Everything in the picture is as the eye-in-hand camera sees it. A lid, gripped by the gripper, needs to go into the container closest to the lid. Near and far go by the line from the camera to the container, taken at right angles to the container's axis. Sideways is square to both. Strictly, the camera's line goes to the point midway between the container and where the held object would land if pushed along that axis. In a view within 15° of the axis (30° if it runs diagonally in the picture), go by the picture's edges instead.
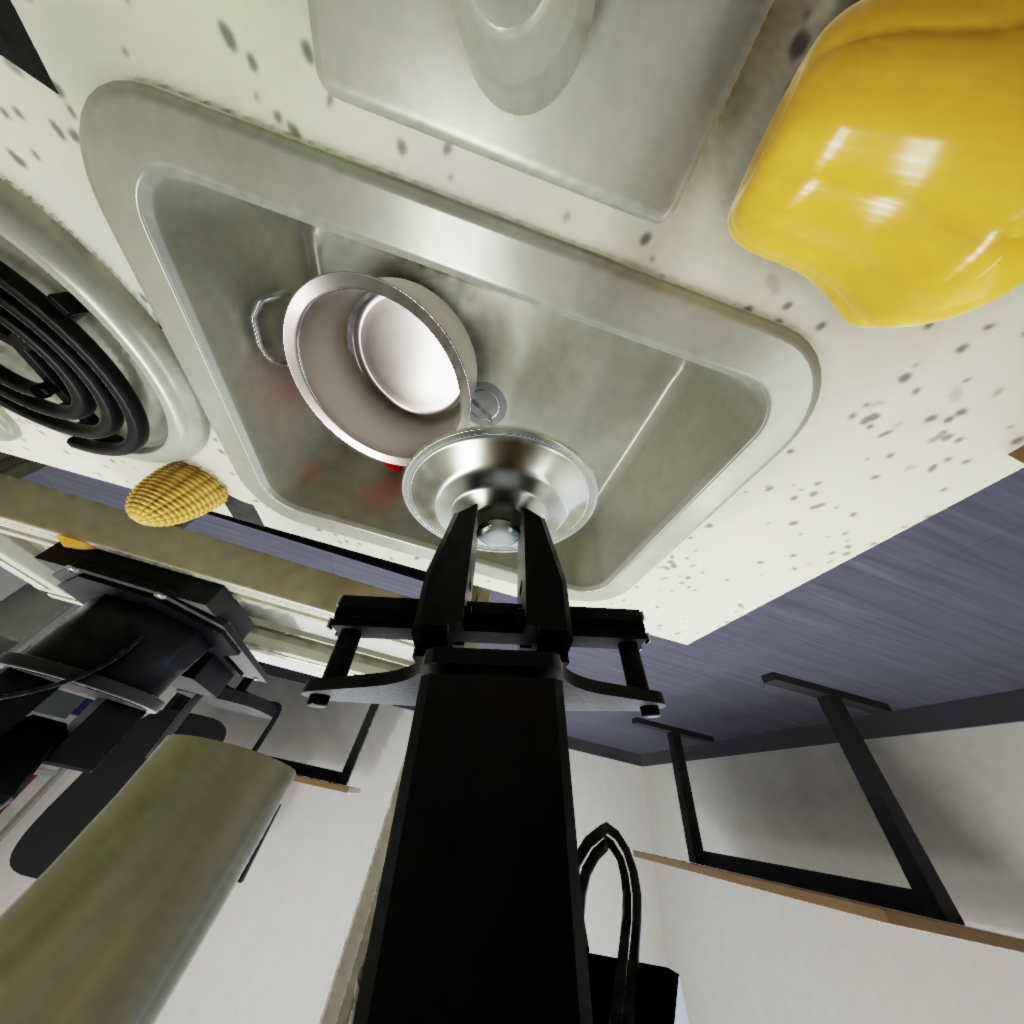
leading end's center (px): (500,502)
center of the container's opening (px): (453,465)
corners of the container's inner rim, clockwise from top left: (107,145), (795,394), (596,597), (269,503)
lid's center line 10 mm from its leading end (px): (499,520)
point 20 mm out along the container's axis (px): (441,489)
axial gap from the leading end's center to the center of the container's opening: 20.5 mm
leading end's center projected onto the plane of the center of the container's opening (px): (507,476)
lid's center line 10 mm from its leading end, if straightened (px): (496,517)

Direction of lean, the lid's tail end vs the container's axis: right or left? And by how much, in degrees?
10° right

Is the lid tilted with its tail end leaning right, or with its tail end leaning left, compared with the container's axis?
right

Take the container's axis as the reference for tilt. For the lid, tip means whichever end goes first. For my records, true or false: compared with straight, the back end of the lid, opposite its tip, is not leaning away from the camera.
False
